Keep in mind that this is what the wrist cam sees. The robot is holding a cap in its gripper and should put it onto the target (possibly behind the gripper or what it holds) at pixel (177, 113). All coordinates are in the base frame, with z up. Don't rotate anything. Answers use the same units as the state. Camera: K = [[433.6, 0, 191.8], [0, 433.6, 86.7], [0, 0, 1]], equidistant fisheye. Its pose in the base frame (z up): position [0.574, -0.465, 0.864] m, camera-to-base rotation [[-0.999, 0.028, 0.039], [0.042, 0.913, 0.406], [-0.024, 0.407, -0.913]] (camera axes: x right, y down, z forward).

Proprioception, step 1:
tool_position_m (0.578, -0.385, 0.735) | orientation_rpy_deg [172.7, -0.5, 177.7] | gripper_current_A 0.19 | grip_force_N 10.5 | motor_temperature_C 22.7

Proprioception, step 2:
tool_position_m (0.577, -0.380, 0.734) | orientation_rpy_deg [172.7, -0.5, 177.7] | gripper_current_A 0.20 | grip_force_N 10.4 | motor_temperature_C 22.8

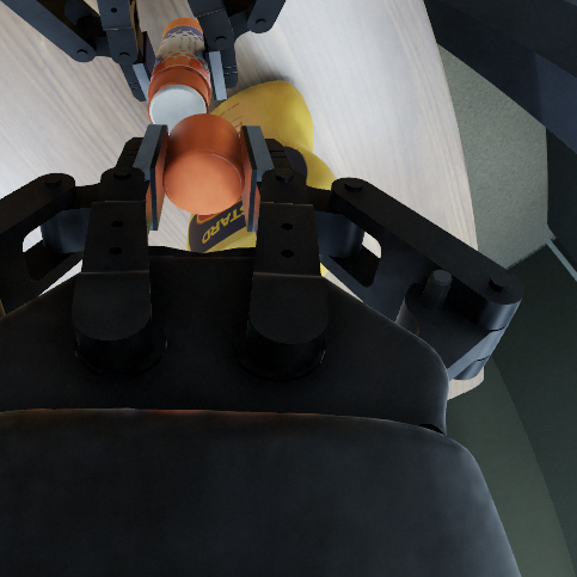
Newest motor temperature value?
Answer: 22.8 C
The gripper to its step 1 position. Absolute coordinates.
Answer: (0.578, -0.385, 0.735)
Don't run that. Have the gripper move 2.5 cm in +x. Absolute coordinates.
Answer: (0.602, -0.380, 0.734)
